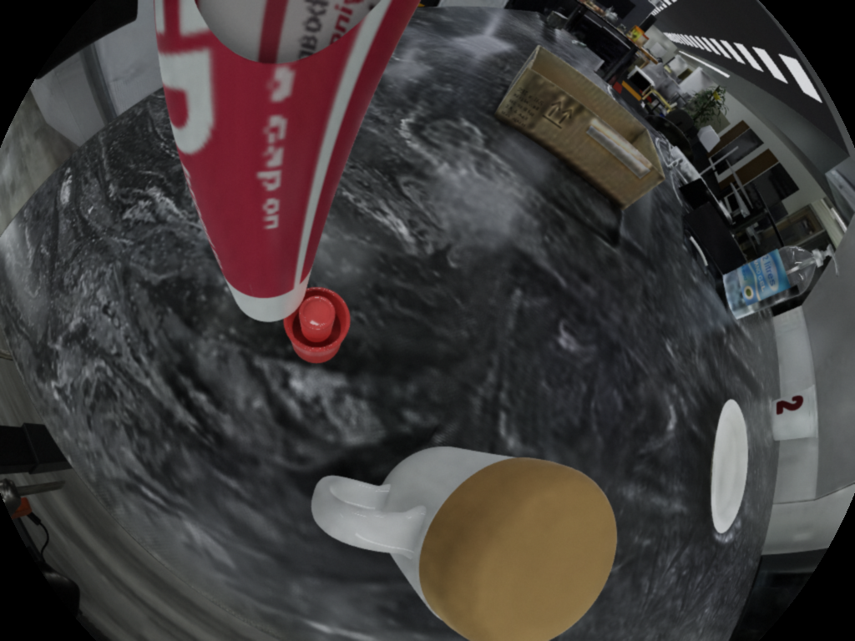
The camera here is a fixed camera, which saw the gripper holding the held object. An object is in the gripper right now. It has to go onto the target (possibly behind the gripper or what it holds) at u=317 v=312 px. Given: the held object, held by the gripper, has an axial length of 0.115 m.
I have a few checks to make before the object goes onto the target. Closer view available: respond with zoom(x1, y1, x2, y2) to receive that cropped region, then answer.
zoom(220, 180, 400, 360)
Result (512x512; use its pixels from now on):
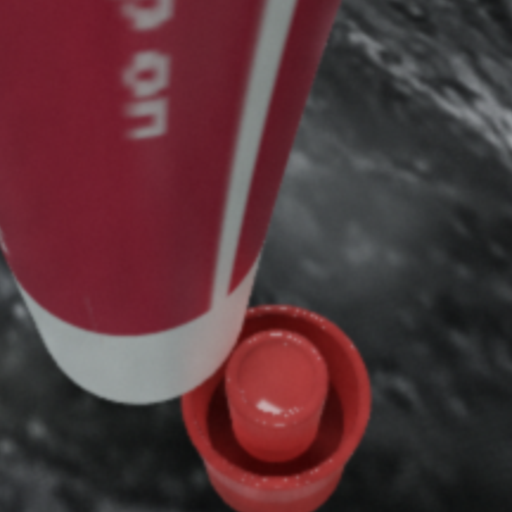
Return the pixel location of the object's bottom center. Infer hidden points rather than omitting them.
[141, 300]
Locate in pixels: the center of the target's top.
[276, 377]
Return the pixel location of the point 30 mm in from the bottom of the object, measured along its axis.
[129, 103]
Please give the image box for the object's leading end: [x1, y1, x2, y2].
[39, 201, 245, 406]
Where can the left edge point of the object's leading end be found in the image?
[38, 313]
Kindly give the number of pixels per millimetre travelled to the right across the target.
10.8
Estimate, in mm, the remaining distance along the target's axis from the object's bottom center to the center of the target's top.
12 mm
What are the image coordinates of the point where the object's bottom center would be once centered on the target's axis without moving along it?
[278, 326]
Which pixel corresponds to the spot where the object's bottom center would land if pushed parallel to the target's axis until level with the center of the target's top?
[157, 354]
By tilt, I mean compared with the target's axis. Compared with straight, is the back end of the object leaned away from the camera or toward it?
Toward the camera
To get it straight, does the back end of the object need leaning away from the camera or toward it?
Away from the camera
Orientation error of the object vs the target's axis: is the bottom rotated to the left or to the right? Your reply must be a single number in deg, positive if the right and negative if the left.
-4.5
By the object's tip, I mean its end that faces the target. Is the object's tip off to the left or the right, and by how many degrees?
The left, 4.5°
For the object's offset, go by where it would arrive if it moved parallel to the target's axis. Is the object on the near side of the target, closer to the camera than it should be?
No
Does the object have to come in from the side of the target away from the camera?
Yes
